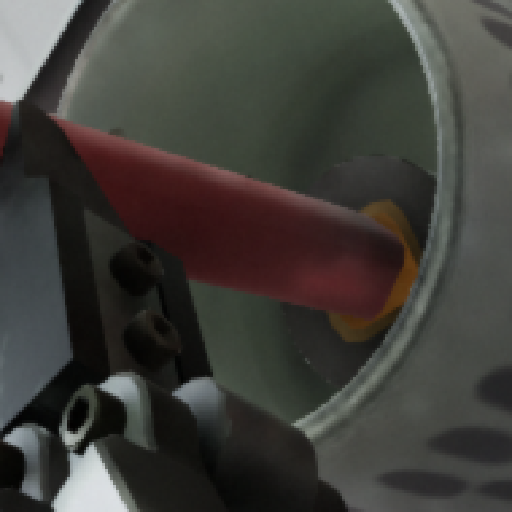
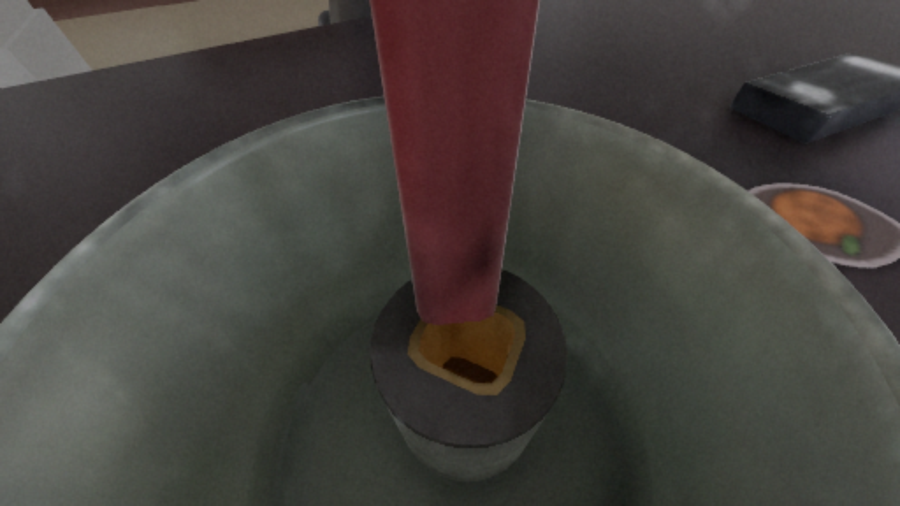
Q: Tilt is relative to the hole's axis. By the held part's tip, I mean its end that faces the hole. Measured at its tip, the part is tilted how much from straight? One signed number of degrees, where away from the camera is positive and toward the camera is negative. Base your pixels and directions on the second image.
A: -3°
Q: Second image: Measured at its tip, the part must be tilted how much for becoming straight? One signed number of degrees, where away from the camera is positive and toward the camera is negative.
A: +3°
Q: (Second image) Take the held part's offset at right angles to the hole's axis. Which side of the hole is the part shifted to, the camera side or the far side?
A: The far side, 5.1 mm.
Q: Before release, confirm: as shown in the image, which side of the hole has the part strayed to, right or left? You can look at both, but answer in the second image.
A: Left
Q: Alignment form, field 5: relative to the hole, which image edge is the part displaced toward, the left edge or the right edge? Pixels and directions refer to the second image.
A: Left edge
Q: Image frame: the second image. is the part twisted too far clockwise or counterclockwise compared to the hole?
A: counterclockwise
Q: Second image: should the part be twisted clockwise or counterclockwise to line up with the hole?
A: clockwise
